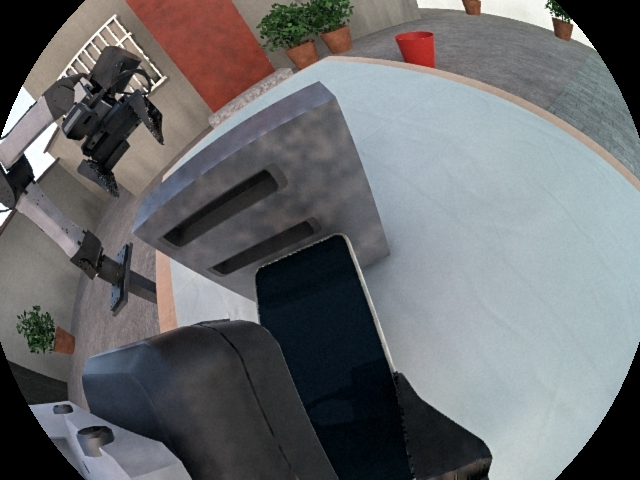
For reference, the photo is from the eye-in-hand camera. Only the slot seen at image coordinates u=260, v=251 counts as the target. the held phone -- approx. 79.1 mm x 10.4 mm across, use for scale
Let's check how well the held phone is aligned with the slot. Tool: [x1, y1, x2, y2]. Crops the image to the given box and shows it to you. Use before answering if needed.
[70, 100, 450, 480]
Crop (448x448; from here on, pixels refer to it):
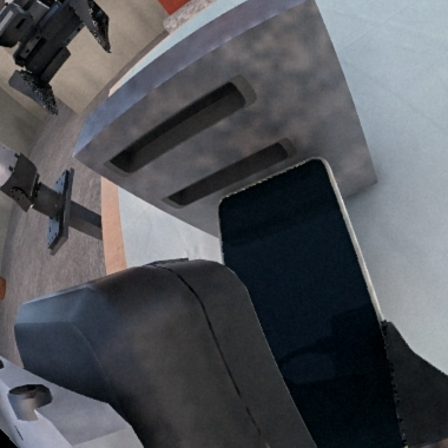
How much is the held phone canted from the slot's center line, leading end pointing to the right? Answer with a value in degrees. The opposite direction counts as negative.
0
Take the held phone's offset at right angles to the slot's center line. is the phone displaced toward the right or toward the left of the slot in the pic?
toward the right
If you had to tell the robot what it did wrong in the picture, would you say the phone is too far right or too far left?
I'd say it's too far right.
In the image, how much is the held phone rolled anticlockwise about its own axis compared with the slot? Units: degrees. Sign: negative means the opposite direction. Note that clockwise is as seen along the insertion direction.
-1
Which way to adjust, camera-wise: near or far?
Near.
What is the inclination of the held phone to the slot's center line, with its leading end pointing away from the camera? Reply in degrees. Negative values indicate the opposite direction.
0
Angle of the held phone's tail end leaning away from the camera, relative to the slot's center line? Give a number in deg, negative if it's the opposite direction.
0
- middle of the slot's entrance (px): [224, 178]
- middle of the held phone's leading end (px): [268, 179]
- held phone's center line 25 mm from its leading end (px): [276, 214]
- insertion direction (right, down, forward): [-0.23, -0.78, 0.59]
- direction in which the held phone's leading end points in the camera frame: [-0.22, -0.78, 0.59]
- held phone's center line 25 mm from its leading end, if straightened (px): [276, 214]
